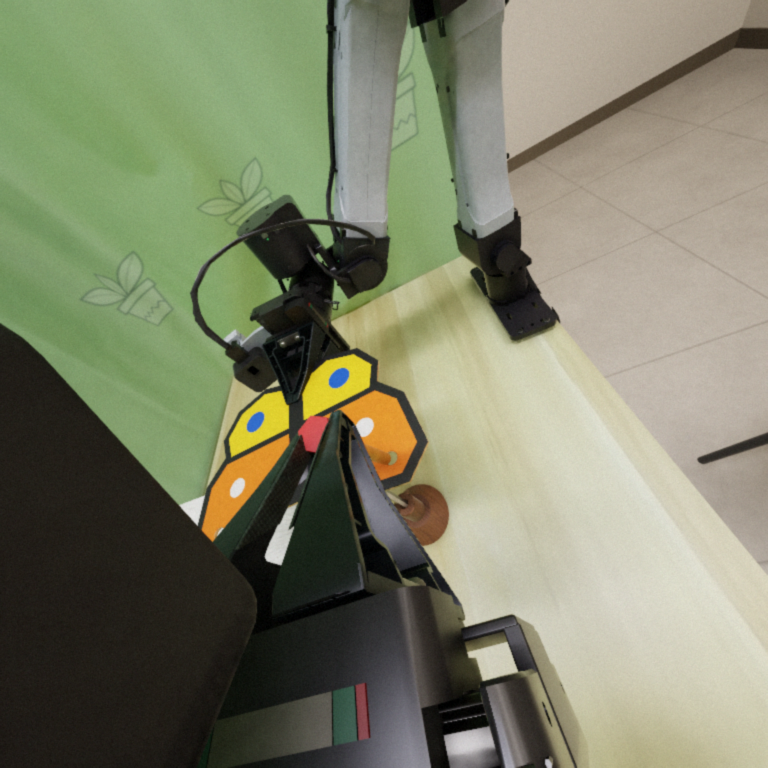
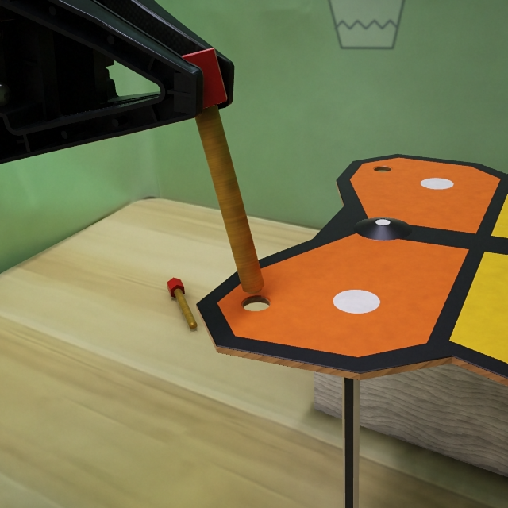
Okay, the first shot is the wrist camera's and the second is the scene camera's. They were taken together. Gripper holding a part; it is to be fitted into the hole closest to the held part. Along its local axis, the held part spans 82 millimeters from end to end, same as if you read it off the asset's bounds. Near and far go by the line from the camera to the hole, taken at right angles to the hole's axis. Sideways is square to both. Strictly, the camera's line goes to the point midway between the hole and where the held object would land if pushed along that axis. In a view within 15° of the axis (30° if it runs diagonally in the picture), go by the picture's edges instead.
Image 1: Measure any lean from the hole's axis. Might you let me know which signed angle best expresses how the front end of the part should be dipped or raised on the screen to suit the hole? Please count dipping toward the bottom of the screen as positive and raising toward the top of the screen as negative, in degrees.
+7°

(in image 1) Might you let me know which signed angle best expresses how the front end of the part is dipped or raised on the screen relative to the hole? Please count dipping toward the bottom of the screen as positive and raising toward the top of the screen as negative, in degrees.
-7°

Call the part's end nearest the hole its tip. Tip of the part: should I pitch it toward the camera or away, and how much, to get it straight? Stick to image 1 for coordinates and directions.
Toward, 10°

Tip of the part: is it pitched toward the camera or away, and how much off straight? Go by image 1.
Away, 10°

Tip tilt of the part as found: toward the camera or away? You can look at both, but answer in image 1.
As found, the tip is tilted 10° away from the camera.

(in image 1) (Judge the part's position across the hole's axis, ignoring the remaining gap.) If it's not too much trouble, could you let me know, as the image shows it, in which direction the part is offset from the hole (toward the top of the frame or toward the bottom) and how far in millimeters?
Toward the bottom of the frame, 2 mm

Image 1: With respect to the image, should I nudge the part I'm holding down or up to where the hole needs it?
up
